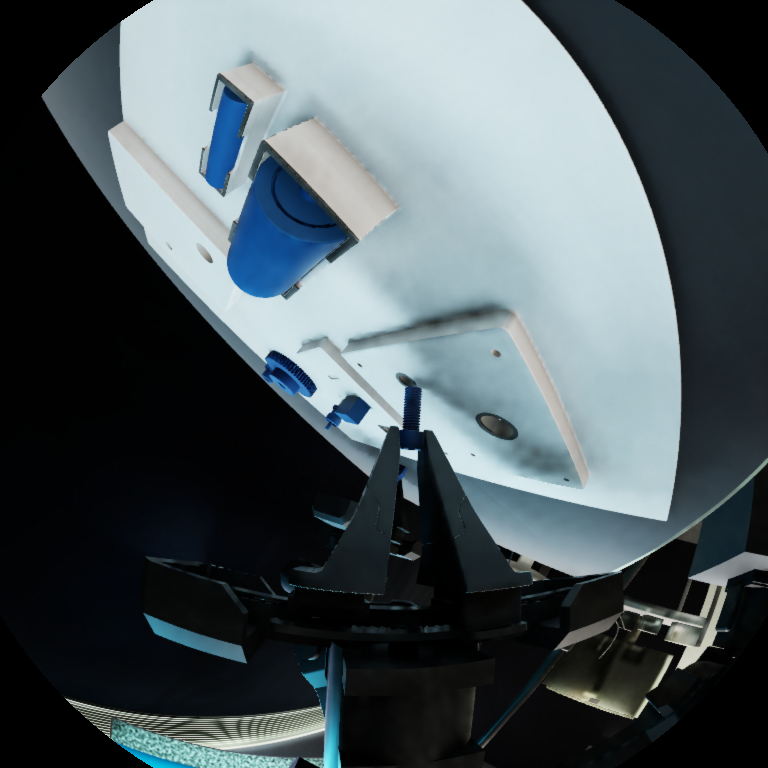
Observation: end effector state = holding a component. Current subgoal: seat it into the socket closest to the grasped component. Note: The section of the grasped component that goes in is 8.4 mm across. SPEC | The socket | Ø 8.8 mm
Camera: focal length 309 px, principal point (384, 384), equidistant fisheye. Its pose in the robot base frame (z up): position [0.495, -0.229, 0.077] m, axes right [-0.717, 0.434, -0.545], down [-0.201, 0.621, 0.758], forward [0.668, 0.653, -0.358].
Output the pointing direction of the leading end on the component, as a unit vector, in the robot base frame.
[0.30, -0.39, -0.87]
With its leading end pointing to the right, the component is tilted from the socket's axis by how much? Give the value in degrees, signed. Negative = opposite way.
-29
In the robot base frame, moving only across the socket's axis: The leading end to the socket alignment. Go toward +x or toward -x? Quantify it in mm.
+x, 8.1 mm
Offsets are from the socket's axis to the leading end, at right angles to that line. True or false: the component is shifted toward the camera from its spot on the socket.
True
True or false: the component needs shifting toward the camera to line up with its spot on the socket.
False
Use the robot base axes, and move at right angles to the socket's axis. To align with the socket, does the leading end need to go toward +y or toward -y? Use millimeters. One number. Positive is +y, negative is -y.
+1.8
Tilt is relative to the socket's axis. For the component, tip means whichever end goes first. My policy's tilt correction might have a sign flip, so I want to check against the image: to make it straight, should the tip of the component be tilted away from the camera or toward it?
The tip should be tilted away from the camera.
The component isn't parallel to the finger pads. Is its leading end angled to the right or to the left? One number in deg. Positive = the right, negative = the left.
-1
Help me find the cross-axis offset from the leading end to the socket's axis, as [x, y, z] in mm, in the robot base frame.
[8.1, 1.8, 0.0]
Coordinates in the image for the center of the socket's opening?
(406, 381)
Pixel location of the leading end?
(413, 388)
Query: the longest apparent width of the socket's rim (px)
18 px
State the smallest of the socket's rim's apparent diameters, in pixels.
7 px
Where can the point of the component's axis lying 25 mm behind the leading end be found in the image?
(409, 442)
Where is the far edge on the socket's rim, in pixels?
(404, 384)
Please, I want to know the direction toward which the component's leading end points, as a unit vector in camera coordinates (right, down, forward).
[0.09, -0.96, 0.26]
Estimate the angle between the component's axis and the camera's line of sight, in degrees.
76°
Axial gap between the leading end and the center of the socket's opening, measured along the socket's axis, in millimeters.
4.0 mm
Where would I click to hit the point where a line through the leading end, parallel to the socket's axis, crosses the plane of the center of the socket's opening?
(417, 382)
